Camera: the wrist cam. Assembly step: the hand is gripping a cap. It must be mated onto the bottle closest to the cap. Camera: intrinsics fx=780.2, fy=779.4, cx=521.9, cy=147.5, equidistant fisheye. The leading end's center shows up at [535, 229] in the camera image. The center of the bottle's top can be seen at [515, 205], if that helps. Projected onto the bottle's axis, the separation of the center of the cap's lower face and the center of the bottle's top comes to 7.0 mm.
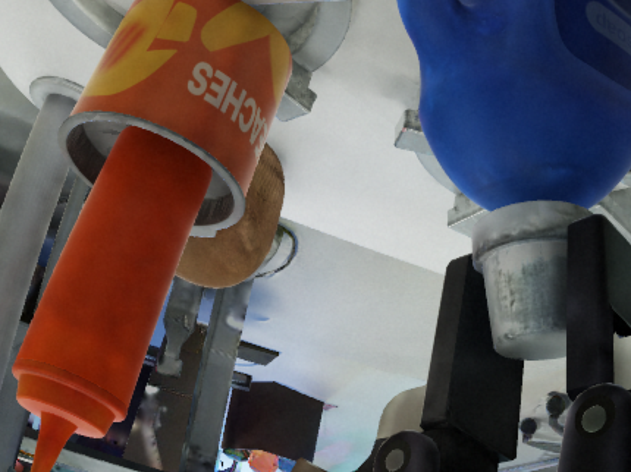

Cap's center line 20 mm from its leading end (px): [543, 324]
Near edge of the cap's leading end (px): [539, 199]
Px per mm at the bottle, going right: 4.8
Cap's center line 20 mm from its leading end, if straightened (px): [527, 324]
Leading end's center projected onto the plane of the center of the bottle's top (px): [537, 198]
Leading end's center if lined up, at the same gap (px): [512, 235]

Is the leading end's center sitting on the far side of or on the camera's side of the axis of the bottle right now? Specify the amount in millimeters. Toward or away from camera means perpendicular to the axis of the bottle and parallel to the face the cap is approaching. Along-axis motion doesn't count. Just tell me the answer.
Camera's side, 4 mm

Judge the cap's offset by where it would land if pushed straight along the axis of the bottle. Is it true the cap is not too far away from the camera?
Yes

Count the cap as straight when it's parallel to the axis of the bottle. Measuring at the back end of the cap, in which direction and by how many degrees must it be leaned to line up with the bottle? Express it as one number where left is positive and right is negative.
+9°

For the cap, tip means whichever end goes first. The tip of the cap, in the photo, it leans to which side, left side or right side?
left

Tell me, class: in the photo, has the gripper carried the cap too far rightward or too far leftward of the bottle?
It has carried it too far rightward.

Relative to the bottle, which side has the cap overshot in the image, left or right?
Right
